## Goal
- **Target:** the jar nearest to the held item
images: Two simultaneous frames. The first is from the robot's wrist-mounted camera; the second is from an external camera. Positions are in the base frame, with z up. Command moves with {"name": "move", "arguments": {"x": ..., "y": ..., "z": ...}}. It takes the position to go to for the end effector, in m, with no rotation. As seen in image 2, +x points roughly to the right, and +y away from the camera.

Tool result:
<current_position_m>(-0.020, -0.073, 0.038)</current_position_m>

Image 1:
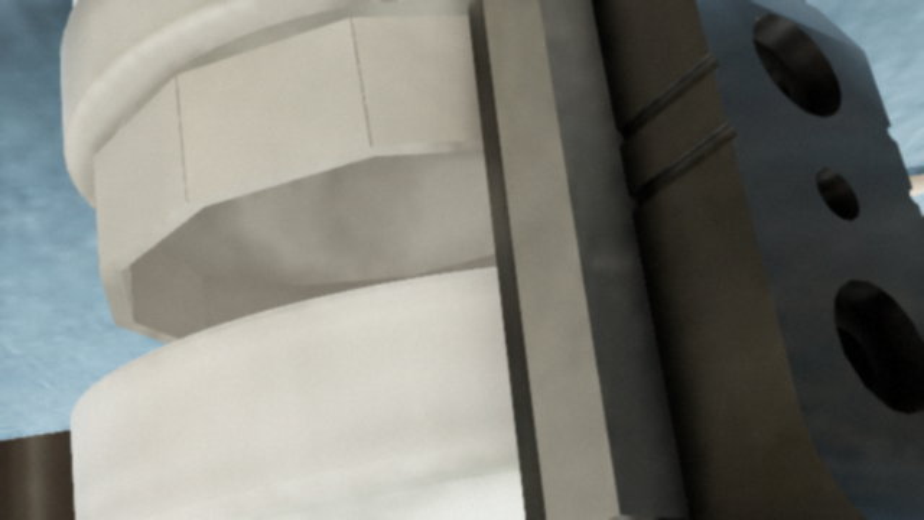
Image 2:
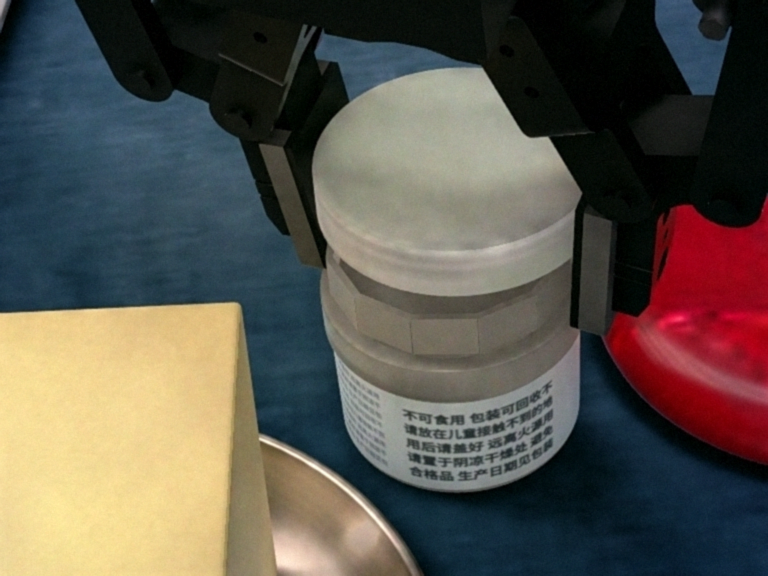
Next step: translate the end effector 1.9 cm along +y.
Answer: {"name": "move", "arguments": {"x": -0.020, "y": -0.054, "z": 0.038}}

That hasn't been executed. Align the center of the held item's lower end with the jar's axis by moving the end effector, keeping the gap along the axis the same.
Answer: {"name": "move", "arguments": {"x": -0.022, "y": -0.074, "z": 0.038}}
